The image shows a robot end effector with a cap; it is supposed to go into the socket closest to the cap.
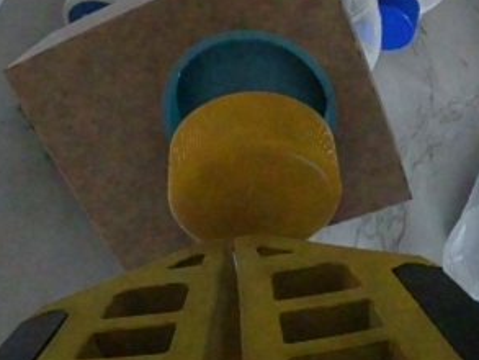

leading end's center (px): (252, 156)
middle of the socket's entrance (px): (247, 115)
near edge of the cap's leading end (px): (269, 91)
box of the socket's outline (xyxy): [169, 39, 328, 183]
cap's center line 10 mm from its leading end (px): (255, 197)
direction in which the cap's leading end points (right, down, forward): [-0.05, -0.63, 0.78]
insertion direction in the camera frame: [0.08, -0.41, 0.91]
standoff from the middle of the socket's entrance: 0.0136 m
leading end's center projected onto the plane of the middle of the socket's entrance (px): (258, 124)
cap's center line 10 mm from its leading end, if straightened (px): (247, 185)
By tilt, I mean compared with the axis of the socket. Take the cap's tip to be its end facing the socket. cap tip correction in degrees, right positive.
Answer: 10
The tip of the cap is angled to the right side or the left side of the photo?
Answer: It is angled to the left side.
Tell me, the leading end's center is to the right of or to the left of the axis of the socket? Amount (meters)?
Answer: 0.0024 m right
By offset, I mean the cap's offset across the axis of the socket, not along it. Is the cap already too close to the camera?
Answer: No
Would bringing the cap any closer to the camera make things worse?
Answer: No
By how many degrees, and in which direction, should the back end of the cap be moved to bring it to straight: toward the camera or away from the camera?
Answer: 13°, toward the camera
